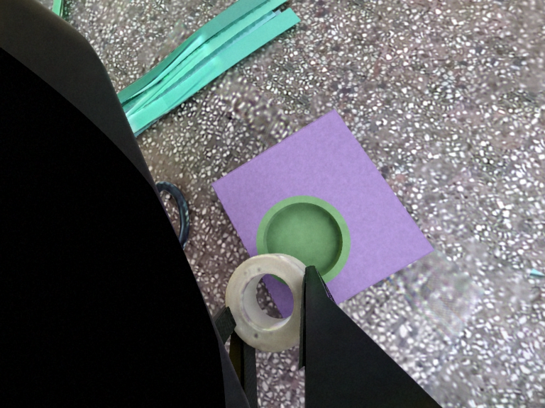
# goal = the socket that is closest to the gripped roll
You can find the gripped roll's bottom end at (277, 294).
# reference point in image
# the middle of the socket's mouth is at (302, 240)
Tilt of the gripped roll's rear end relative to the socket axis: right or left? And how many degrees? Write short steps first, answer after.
Leading end at (277, 294)
10 mm back along its center line: (272, 297)
If it were straight, that would be at (275, 299)
The difference has a component of 3.3 px left
At about 2.07 px/mm, that's 3.3 / 2.07 = 1.6 mm
Its rear end leans asin(1.6 / 10) = 9° that way, so its leading end points right
Answer: 9 degrees left

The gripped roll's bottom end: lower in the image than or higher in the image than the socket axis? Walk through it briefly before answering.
Leading end at (277, 294), socket at (302, 240)
Gap along the axis ≈ 9.3 mm
Pushed straight in, it lands at (279, 289)
Its miss has a component of 49.4 px down in the image
Scale that way ≈ 1.81 px/mm
Offset = 49.4 / 1.81 = 27.3 mm
Answer: lower
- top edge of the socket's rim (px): (301, 201)
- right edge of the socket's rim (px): (342, 240)
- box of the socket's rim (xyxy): [263, 202, 342, 280]
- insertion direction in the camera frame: [0.14, 0.13, 0.98]
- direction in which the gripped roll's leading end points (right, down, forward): [0.30, 0.19, 0.94]
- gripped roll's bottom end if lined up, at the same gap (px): (301, 241)
